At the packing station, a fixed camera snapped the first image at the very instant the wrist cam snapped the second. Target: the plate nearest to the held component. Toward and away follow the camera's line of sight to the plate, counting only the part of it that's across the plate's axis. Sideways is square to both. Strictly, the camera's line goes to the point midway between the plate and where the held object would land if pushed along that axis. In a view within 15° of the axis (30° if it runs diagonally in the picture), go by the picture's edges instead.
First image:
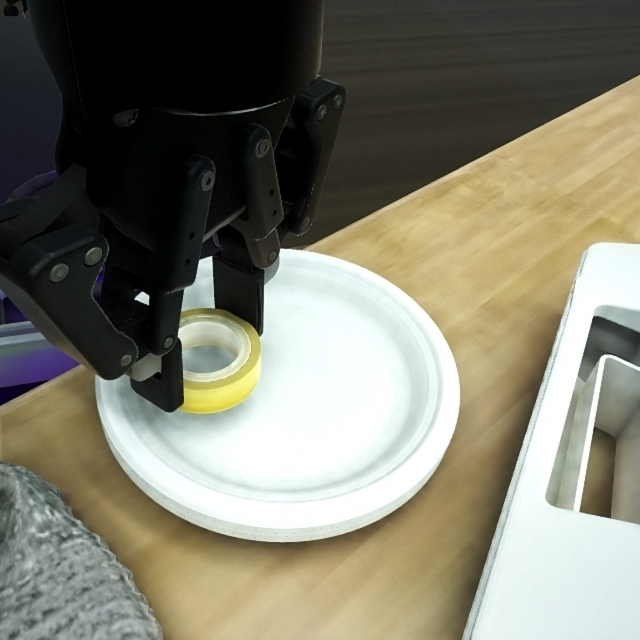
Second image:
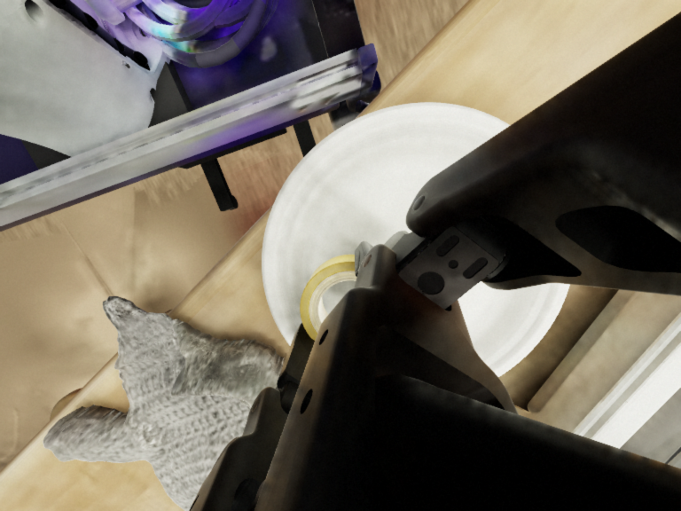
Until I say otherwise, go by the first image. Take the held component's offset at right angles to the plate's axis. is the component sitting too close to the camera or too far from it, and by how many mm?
too close to the camera, 10 mm
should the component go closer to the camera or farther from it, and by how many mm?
farther from the camera, 10 mm
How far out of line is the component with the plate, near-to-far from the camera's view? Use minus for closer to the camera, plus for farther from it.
-10 mm
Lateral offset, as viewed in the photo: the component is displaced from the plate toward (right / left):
Left
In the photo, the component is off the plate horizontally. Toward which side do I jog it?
The right side
